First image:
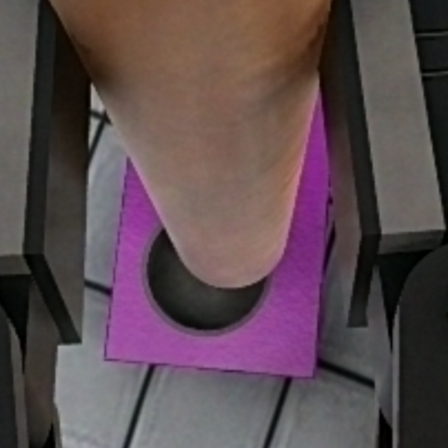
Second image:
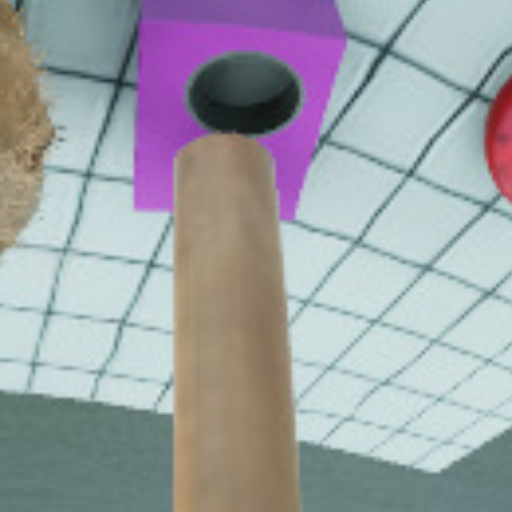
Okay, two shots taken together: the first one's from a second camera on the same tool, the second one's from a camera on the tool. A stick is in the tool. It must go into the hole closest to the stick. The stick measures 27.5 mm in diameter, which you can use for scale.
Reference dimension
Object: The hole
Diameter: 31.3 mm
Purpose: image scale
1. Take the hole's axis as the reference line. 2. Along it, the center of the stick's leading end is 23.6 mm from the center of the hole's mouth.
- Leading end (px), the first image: (231,231)
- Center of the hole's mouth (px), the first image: (207,268)
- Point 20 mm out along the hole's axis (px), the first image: (204,265)
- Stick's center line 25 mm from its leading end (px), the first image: (229,215)
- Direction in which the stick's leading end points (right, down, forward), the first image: [-0.03, 0.29, 0.96]
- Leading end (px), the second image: (223,165)
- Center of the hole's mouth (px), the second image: (244,96)
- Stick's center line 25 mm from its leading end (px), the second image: (227,229)
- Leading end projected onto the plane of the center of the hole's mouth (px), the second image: (221,116)
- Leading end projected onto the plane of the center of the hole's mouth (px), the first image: (232,237)

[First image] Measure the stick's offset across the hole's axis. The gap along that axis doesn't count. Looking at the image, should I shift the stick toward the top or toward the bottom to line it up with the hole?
Shift it toward the bottom of the image.

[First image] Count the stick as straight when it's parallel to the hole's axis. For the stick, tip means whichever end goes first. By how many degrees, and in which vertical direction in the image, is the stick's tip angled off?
3° down
